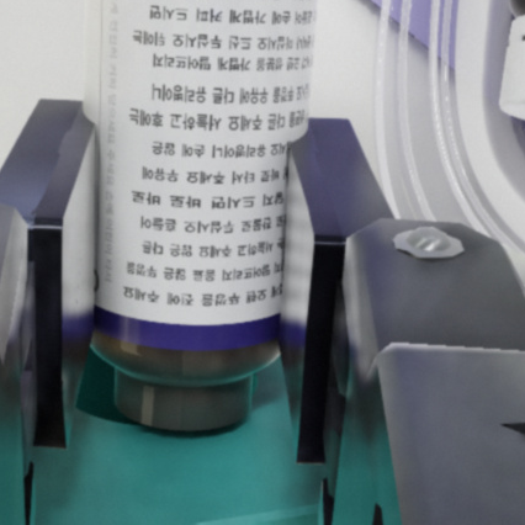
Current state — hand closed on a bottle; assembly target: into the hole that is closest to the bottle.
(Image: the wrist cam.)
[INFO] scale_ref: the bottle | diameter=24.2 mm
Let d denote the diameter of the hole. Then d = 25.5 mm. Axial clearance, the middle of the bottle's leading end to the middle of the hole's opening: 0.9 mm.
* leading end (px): (182, 400)
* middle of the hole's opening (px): (155, 374)
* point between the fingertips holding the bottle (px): (192, 192)
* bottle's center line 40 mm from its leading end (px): (198, 53)
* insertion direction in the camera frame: [-0.05, 0.94, 0.35]
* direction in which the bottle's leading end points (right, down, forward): [-0.05, 0.96, 0.27]
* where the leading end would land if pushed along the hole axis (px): (182, 407)
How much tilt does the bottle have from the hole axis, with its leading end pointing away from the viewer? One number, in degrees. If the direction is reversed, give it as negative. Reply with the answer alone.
-5
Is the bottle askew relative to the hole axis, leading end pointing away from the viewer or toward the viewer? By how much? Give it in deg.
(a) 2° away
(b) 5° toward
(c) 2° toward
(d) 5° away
b
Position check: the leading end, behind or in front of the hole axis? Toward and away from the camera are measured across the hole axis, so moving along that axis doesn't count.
in front
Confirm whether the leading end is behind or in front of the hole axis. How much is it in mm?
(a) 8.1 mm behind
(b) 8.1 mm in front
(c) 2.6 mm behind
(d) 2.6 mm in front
b
